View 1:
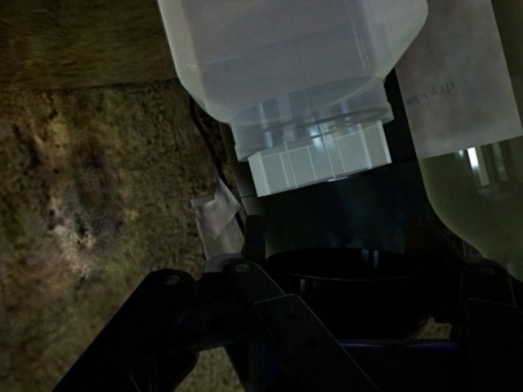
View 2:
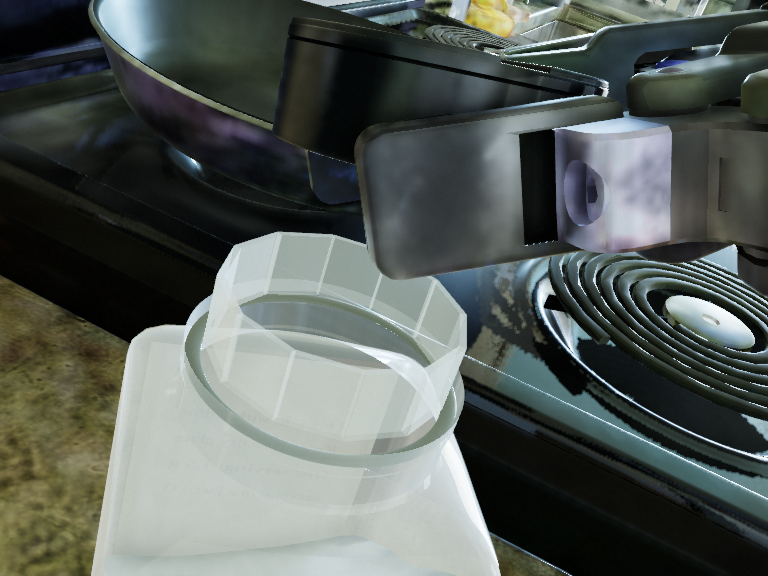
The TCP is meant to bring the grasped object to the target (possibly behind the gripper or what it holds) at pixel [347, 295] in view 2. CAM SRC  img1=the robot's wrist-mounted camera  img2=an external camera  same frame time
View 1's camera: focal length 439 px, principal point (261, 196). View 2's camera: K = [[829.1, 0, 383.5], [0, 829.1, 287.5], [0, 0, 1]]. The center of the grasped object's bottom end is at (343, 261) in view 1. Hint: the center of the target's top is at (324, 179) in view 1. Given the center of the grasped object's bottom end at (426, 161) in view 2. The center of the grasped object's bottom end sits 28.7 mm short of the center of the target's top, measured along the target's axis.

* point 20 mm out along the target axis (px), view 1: (338, 233)
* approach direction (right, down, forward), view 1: [-0.25, -0.97, -0.02]
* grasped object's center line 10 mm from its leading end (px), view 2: (438, 105)
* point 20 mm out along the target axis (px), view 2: (375, 201)
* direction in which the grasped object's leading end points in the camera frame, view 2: [-0.20, 0.95, 0.26]
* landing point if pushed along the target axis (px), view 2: (381, 296)
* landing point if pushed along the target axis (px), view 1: (322, 180)
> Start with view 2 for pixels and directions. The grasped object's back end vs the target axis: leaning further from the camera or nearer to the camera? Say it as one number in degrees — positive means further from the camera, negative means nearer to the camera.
13
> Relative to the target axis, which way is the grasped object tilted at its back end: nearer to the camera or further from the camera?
further
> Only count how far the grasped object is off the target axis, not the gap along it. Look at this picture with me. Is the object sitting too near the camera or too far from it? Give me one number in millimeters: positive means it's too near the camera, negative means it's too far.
-3.6 mm
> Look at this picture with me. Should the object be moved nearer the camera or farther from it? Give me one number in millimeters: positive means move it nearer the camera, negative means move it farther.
+3.6 mm
